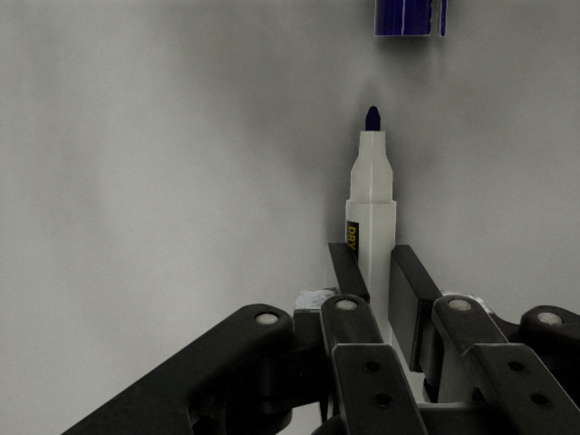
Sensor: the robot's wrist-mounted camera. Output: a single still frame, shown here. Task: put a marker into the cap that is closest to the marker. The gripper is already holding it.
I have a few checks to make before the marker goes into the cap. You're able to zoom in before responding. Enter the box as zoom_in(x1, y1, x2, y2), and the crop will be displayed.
zoom_in(270, 0, 490, 220)
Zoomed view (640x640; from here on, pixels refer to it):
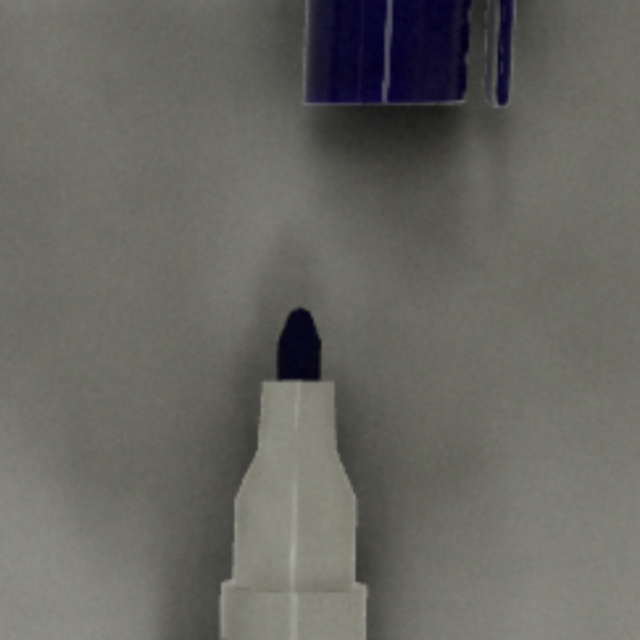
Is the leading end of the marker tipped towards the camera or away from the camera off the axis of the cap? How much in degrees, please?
away, 10°
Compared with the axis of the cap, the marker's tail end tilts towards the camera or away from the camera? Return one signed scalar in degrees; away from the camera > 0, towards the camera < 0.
-10
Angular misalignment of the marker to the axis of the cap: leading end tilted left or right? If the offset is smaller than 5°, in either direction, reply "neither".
neither
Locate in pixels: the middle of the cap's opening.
[382, 104]
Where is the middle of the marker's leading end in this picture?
[300, 306]
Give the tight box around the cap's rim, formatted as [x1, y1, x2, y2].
[314, 103, 451, 105]
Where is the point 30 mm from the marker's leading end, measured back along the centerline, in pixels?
[293, 598]
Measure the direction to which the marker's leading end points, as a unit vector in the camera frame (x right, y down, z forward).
[0.00, -0.99, -0.15]
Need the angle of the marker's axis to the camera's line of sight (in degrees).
87°
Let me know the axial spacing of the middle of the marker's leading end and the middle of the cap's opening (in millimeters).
19 mm
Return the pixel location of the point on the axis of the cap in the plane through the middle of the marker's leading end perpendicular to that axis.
[373, 304]
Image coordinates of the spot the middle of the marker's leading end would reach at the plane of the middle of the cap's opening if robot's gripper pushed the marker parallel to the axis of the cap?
[307, 105]
